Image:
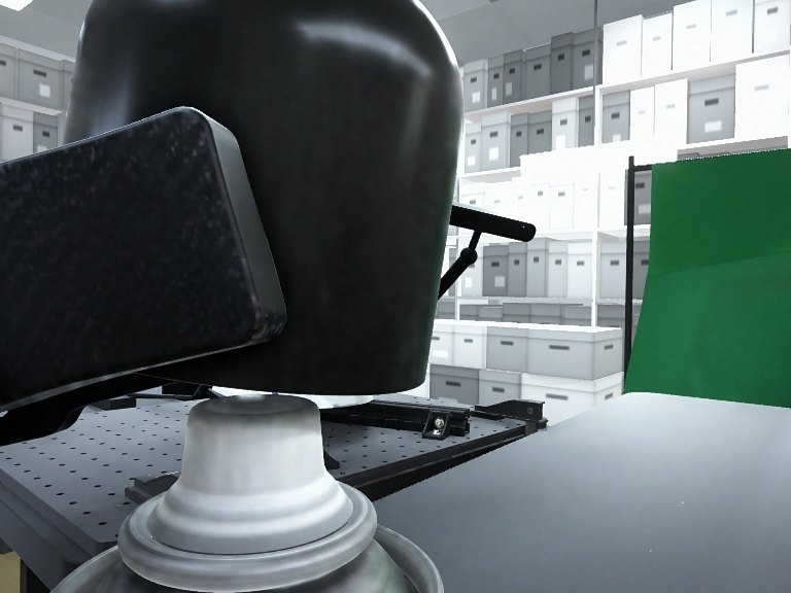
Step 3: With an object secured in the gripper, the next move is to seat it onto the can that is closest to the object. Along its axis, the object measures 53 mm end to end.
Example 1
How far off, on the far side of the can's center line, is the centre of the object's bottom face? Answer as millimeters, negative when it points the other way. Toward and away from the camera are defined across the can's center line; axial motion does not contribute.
8.1
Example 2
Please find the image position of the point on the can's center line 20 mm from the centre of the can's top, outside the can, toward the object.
(258, 251)
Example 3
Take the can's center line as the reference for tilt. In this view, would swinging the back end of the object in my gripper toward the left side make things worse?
No
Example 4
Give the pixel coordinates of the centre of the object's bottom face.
(245, 350)
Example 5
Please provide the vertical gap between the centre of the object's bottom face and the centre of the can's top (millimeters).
6.2
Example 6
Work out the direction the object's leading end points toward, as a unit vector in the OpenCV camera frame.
[-0.16, 0.99, 0.02]
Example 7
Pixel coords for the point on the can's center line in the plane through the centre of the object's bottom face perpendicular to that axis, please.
(256, 356)
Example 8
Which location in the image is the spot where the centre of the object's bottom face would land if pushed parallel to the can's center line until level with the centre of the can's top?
(244, 393)
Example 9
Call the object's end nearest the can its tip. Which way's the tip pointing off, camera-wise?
Away from the camera.
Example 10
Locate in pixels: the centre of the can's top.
(256, 403)
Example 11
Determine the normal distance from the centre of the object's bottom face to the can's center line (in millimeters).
8.3
